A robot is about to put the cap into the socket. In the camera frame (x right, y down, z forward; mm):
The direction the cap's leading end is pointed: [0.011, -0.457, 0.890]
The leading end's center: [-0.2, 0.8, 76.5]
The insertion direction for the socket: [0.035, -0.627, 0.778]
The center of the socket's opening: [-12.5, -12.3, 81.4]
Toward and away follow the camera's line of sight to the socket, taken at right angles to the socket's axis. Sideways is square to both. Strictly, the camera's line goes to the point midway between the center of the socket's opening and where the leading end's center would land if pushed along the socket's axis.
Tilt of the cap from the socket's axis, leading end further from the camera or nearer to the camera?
Further
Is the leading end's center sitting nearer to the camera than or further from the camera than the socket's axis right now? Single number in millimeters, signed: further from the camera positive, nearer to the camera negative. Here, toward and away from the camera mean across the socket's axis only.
4.6
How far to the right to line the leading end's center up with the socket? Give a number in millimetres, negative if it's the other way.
-13.8
